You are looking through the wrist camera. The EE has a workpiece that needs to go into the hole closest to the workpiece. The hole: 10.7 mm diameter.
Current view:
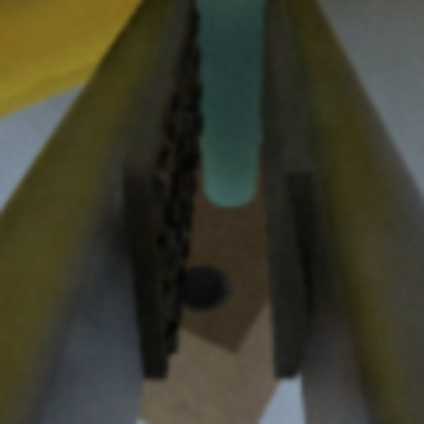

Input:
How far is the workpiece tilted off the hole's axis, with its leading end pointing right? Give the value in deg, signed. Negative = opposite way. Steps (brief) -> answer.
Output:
Leading end at (230, 190)
30 mm back along its center line: (230, 33)
If it were straight, that would be at (232, 30)
The difference has a component of 2.5 px left
At about 6.65 px/mm, that's 2.5 / 6.65 = 0.4 mm
Its back end leans asin(0.4 / 30) = 1° that way, so its leading end points right
So: +1
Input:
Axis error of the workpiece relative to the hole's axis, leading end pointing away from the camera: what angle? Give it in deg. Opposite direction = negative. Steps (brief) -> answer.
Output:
If it were straight, the workpiece would be seen about 52° from end-on
It's seen about 50° from end-on
Its back end leans 52 - 50 = 2° towards the camera, so its leading end points away from the camera
So: +2
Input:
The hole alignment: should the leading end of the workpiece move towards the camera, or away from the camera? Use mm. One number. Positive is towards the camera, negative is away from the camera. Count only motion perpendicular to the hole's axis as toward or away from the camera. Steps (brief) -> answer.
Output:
Leading end at (230, 190), hole at (200, 287)
Gap along the axis ≈ 31.6 mm
Pushed straight in, it lands at (228, 316)
Its miss has a component of 29.5 px towards the camera
Scale that way ≈ 3.83 px/mm
Offset = 29.5 / 3.83 = 7.7 mm
So: -7.7
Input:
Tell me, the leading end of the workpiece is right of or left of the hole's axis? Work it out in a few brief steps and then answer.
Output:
Leading end at (230, 190), hole at (200, 287)
Gap along the axis ≈ 31.6 mm
Pushed straight in, it lands at (228, 316)
Its miss has a component of 28.1 px right
Scale that way ≈ 4.81 px/mm
Offset = 28.1 / 4.81 = 5.8 mm
So: Right
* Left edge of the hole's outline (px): (175, 288)
